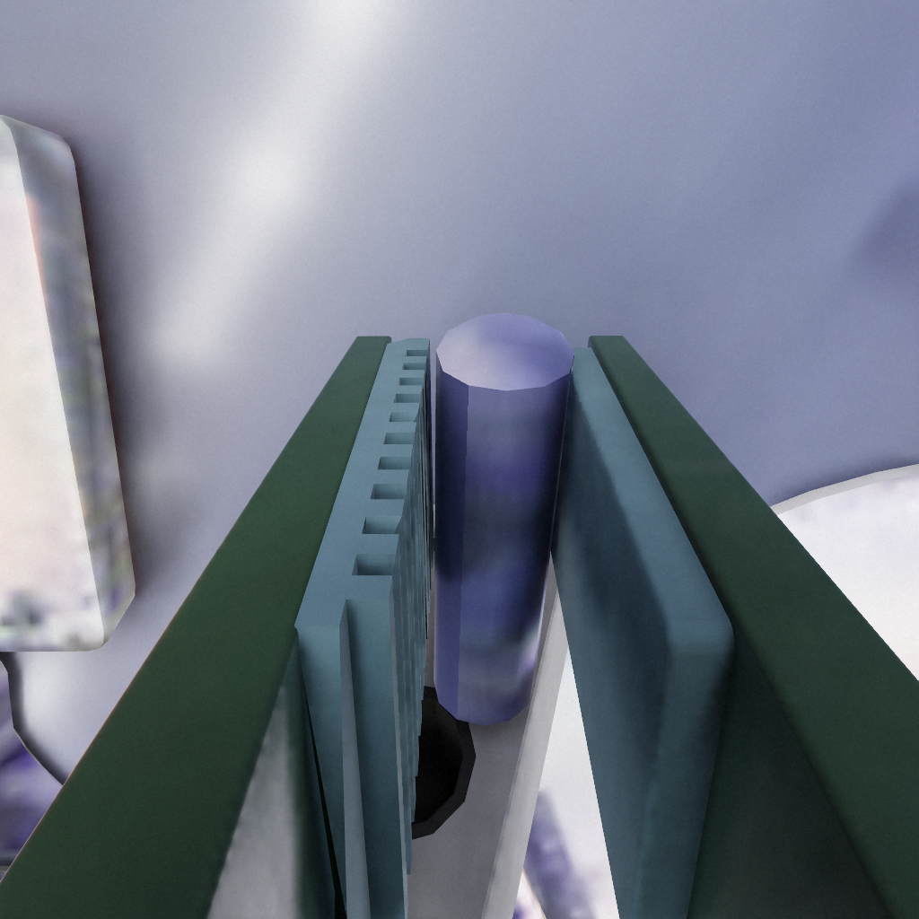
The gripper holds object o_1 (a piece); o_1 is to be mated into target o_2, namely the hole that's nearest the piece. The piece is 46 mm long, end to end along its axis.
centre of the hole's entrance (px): (398, 757)
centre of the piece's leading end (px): (483, 686)
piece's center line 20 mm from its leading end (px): (490, 562)
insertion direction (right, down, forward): [0.09, 0.74, 0.66]
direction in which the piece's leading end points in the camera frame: [-0.02, 0.83, 0.56]
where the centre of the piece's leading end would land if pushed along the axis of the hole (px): (489, 730)

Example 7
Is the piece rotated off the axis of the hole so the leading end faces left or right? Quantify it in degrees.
7.7° left

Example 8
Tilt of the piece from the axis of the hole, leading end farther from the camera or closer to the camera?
closer

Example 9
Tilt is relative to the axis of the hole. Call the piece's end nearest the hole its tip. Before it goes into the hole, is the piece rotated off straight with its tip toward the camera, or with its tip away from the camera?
It's rotated with its tip toward the camera.

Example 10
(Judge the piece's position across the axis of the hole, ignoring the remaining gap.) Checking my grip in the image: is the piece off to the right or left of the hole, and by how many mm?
Right, 12.2 mm

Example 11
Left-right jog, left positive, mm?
12.2 mm

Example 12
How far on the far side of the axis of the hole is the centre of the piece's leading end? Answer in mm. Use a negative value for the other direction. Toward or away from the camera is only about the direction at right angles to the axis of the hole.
0.5
